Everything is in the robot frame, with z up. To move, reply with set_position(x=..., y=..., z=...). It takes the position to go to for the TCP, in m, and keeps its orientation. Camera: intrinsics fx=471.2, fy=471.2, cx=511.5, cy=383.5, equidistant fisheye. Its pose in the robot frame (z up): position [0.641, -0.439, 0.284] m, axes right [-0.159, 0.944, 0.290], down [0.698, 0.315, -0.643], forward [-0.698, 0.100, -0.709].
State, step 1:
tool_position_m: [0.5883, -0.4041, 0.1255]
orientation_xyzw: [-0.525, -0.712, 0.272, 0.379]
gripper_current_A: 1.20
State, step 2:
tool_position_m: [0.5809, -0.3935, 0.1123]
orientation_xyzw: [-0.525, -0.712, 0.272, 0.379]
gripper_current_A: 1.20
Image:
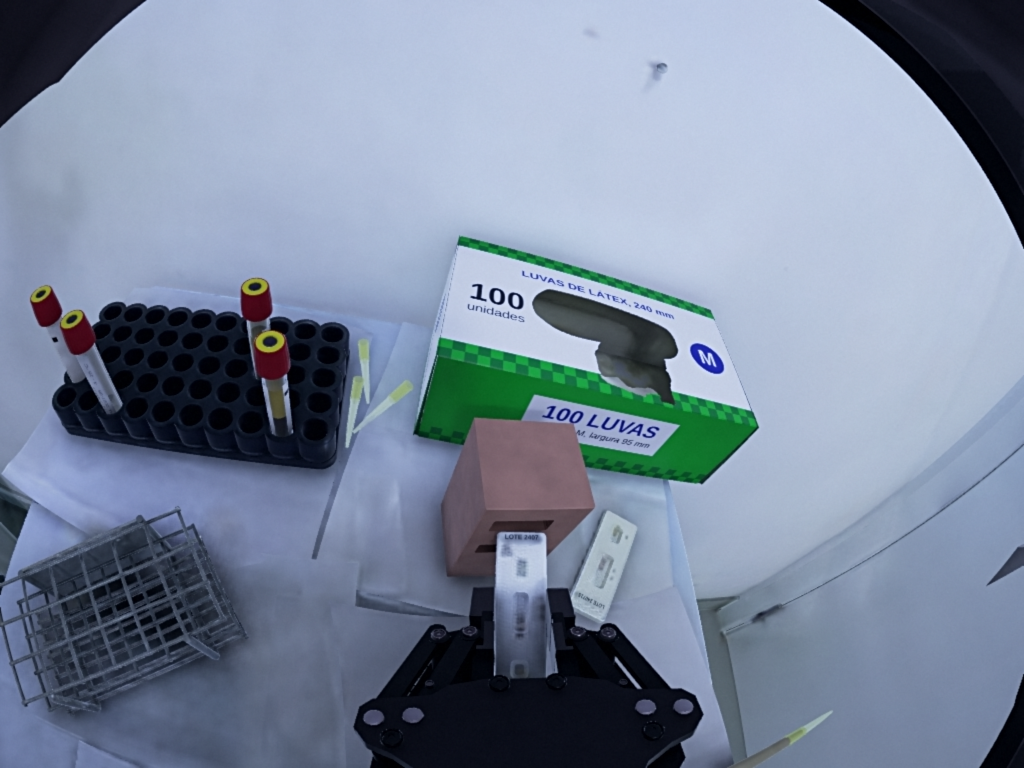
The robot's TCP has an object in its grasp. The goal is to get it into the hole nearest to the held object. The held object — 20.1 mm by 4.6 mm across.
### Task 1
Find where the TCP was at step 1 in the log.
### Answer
[0.5883, -0.4041, 0.1255]

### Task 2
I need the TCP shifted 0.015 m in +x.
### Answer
set_position(x=0.5959, y=-0.3935, z=0.1123)

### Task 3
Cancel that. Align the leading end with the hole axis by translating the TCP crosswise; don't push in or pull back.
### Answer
set_position(x=0.5813, y=-0.3947, z=0.1169)
